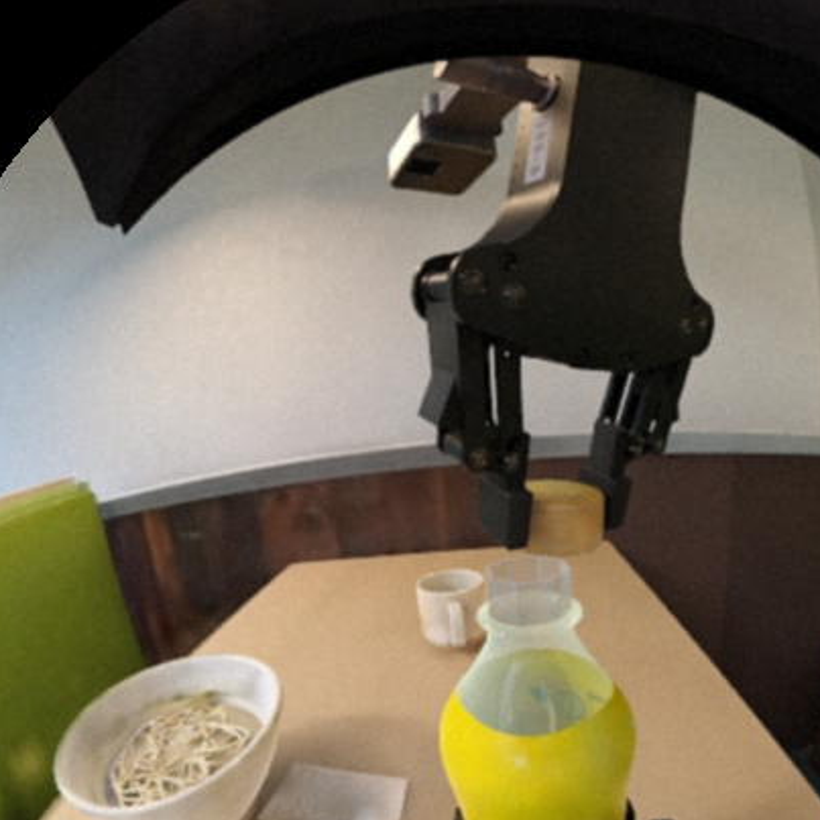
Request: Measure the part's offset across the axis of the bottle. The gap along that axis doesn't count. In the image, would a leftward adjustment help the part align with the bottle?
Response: Yes

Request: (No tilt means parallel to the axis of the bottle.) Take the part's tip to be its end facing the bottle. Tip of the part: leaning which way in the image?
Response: Left

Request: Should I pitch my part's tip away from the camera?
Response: No.

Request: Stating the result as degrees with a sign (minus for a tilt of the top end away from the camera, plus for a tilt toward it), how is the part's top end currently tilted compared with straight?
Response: +5°

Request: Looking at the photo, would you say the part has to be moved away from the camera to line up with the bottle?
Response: No

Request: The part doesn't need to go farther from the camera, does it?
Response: No, it doesn't.
